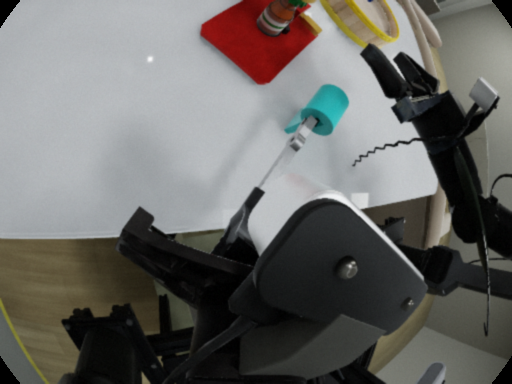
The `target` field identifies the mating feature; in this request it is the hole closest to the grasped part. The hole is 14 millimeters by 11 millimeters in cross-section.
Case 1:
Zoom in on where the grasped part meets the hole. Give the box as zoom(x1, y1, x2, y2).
zoom(270, 90, 370, 190)
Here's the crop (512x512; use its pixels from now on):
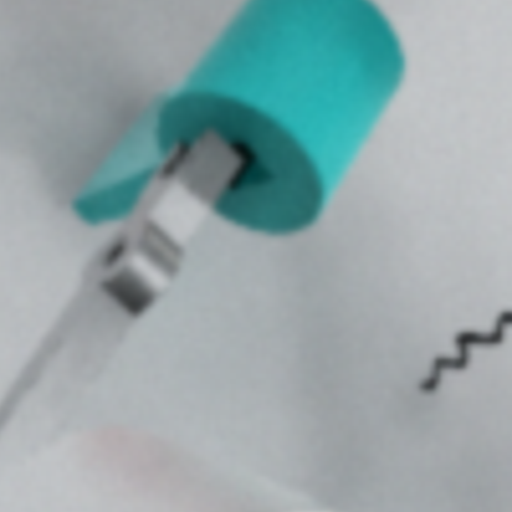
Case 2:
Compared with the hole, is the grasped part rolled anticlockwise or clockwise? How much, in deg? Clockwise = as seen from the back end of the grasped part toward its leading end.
Unclear from this view: probably between 9 degrees clockwise and 25 degrees anticlockwise. I'd look again from closer, or from another side.
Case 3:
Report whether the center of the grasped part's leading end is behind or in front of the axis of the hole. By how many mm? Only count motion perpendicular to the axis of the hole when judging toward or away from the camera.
in front, 2.1 mm
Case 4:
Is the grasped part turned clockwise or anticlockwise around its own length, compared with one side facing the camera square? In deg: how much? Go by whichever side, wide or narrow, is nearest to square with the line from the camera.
Unclear from this view: probably between 42 degrees clockwise and 9 degrees clockwise. A closer look or another angle would help.
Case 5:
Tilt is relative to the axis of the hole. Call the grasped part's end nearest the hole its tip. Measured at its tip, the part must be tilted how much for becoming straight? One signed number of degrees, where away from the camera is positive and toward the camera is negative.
+6°
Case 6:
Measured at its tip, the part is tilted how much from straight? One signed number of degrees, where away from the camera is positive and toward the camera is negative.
-6°
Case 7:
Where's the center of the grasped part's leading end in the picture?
(211, 149)
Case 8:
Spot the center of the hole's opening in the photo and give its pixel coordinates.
(237, 166)
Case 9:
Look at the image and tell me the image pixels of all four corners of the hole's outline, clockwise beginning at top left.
(200, 154), (242, 139), (275, 179), (232, 191)
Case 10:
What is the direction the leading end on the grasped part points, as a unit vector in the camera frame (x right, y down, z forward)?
[0.57, -0.82, 0.10]
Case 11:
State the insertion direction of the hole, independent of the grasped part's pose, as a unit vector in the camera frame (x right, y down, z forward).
[0.58, -0.79, 0.20]
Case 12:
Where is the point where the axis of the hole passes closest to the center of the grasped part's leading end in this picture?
(232, 172)
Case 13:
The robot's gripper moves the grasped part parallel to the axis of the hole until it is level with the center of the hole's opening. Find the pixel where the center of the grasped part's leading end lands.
(215, 143)
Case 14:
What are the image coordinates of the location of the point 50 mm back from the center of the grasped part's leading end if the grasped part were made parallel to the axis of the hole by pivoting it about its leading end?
(85, 322)
